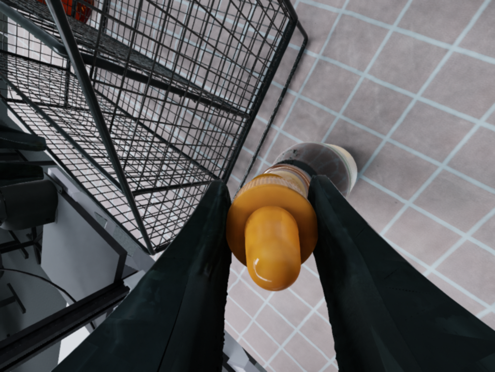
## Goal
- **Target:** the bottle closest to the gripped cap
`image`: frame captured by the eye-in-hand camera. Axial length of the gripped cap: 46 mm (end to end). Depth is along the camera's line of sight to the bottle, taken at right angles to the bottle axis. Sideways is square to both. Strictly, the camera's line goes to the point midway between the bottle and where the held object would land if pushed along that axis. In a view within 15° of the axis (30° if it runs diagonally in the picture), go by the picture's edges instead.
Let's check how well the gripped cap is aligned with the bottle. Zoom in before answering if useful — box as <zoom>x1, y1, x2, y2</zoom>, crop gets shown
<zoom>80, 80, 360, 360</zoom>
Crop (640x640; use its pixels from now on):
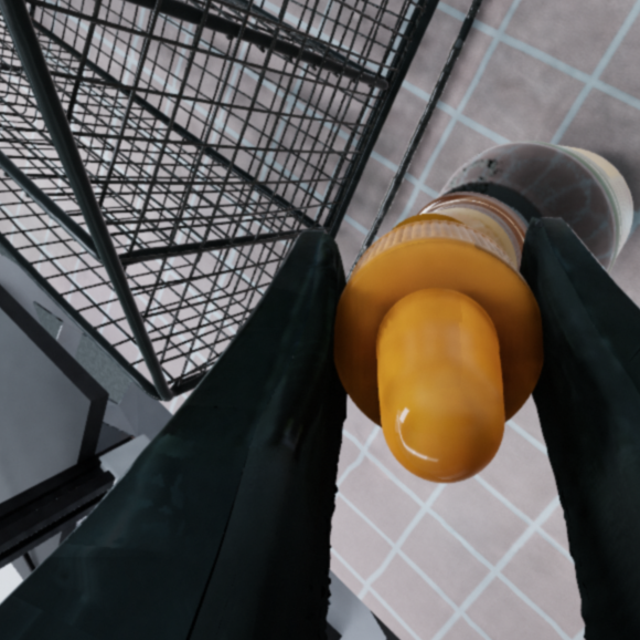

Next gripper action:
Swing the gripped cap's rear end 11 deg toward the top of the picture and 21 deg further from the camera, pivoting on its leading end. Shift the gripped cap 5.1 mm toward the top of the picture and 1.6 mm further from the camera. Then guide it straight on.

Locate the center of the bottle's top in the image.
(432, 278)

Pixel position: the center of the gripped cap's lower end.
(434, 309)

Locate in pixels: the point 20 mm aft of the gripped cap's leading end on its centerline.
(436, 347)

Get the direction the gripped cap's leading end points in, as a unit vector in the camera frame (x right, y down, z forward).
[0.09, -0.12, 0.99]

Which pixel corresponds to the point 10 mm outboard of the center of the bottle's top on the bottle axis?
(409, 290)

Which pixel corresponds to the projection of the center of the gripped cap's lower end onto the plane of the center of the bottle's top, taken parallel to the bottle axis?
(451, 298)

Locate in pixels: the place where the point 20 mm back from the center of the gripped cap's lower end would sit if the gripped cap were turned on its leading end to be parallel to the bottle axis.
(378, 345)
